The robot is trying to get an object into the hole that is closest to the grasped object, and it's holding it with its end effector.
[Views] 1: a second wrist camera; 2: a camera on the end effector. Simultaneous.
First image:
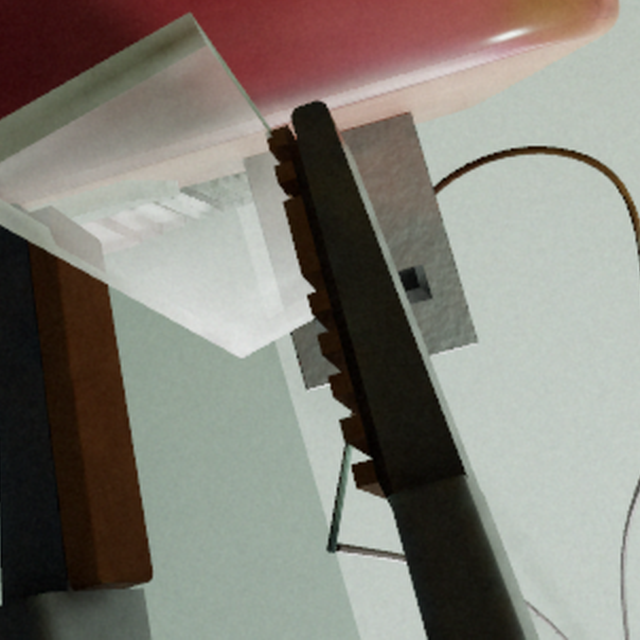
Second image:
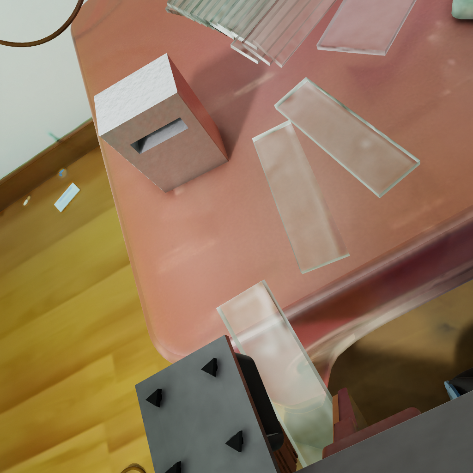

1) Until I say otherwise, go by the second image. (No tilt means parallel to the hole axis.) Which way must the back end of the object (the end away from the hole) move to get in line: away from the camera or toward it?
Toward it
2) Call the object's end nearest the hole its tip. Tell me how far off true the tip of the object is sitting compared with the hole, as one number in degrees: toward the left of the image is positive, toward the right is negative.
15°
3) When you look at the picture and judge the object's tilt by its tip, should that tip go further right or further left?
The tip should go further right.
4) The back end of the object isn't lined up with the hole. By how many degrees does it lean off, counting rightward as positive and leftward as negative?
+15°
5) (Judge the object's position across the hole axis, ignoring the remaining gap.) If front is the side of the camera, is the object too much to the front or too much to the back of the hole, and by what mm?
Too much to the back, 7.7 mm.
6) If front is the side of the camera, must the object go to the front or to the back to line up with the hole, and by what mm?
To the front, 7.7 mm.
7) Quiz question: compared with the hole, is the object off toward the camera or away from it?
Away from it
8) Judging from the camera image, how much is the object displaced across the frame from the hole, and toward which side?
18.8 mm toward the right
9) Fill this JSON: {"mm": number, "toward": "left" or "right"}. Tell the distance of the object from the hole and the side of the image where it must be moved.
{"mm": 18.8, "toward": "left"}
